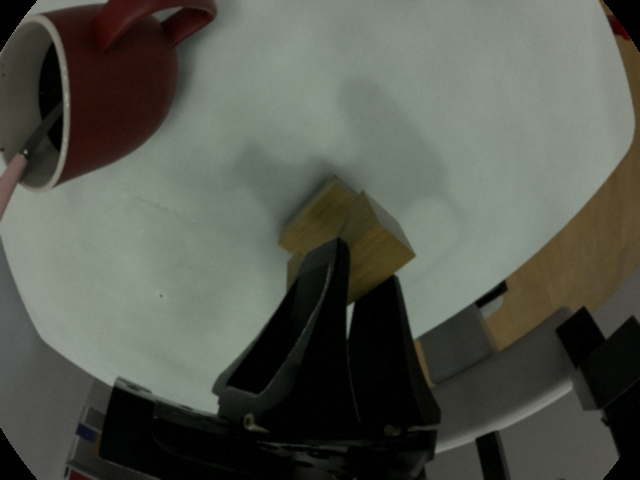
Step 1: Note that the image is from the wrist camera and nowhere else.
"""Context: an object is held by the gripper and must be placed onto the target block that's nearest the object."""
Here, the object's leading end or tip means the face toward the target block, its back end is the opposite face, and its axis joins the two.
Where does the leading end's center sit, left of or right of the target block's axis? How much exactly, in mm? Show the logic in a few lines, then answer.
Leading end at [341, 242], target block at [321, 228]
Gap along the axis ≈ 24.8 mm
Pushed straight on, it lands at [338, 218]
Its miss has a component of 17.7 px right
Scale that way ≈ 1.61 px/mm
Offset = 17.7 / 1.61 = 11.0 mm
=> right, 11.0 mm
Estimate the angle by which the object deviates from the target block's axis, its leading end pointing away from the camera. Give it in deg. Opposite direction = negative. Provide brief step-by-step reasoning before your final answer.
If it were straight, the object would be seen about 37° from end-on
It's seen about 40° from end-on
Its back end leans 40 - 37 = 3° away from the camera, so its leading end points towards the camera
=> -3
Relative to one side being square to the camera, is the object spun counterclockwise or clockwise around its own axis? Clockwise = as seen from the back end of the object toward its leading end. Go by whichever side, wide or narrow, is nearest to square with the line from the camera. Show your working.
Across its leading end, its midline runs from [306, 272] to [381, 206]
Square to the camera, that would run from [289, 254] to [393, 230]
So it's rolled about 35° counterclockwise
=> counterclockwise
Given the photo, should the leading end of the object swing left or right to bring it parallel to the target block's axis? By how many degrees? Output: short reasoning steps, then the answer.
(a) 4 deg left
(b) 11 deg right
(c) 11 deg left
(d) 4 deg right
Leading end at [341, 242]
20 mm back along its center line: [347, 268]
If it were straight, that would be at [344, 267]
The difference has a component of 2.7 px right
At about 2.1 px/mm, that's 2.7 / 2.1 = 1.3 mm
Its back end leans asin(1.3 / 20) = 4° that way, so its leading end points left
=> d
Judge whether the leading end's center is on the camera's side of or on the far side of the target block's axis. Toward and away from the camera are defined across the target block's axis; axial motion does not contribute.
camera's side
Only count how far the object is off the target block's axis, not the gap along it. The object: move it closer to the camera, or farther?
Farther
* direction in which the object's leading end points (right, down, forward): [-0.08, -0.61, 0.79]
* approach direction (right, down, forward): [-0.01, -0.59, 0.81]
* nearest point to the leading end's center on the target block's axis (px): [321, 253]
